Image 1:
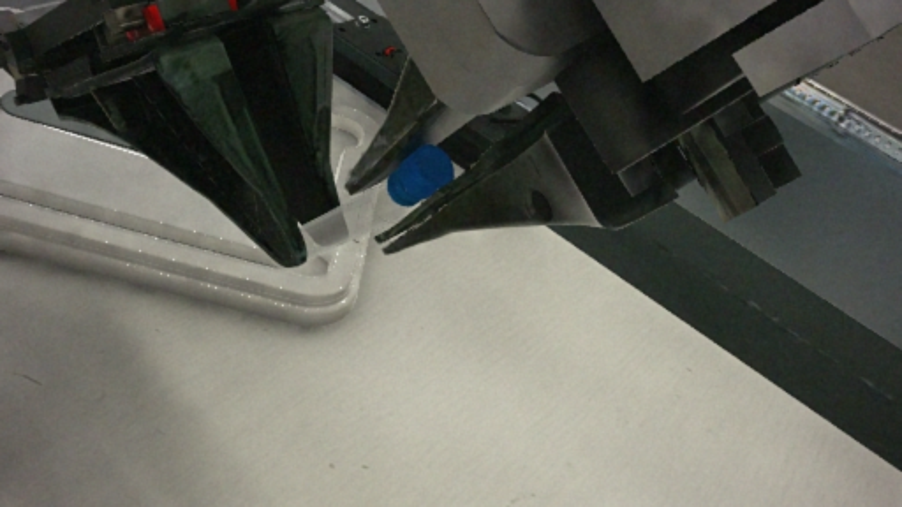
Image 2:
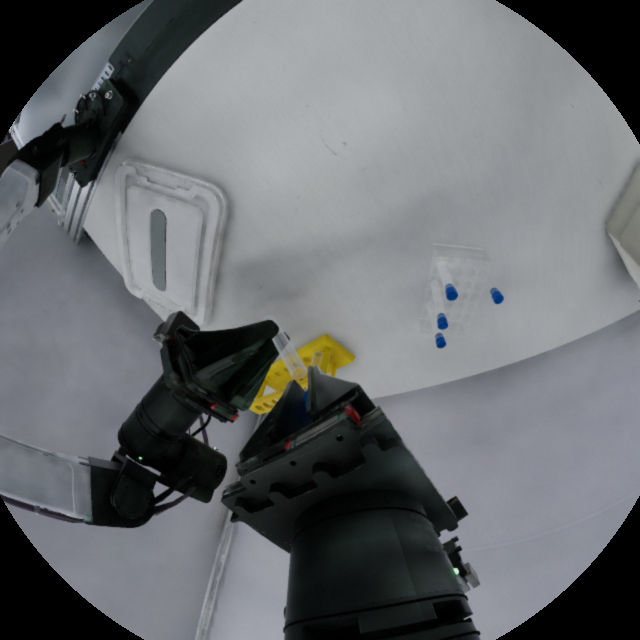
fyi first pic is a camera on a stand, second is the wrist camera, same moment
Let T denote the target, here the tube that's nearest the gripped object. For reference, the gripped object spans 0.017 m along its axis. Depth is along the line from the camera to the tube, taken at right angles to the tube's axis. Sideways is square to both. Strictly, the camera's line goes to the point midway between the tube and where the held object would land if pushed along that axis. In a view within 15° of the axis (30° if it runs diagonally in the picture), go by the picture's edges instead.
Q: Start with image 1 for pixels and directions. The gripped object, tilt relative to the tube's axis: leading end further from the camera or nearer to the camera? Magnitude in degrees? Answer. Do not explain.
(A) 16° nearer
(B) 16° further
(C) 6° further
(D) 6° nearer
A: D
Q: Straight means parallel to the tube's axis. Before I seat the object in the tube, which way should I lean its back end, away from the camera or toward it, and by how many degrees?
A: Toward the camera, by 6 degrees.
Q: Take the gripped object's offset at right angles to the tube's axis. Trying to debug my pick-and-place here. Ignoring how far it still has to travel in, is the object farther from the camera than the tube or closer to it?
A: Closer
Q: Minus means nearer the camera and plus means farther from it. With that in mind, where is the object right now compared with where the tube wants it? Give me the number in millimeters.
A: -5.7 mm
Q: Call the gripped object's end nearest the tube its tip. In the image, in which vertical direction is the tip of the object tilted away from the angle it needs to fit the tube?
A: Down
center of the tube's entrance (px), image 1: (389, 202)
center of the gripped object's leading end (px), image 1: (400, 190)
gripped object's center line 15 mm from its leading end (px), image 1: (431, 168)
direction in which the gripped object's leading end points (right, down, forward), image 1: [-0.59, 0.35, 0.73]
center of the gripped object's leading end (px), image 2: (310, 393)
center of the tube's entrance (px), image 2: (299, 372)
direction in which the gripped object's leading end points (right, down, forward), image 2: [-0.30, -0.51, 0.81]
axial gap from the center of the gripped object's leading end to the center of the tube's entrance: 15.5 mm
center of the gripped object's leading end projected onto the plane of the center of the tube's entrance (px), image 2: (301, 377)
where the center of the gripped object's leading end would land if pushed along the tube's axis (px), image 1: (372, 204)
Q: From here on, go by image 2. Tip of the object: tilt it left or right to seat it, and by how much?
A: Left by 8°
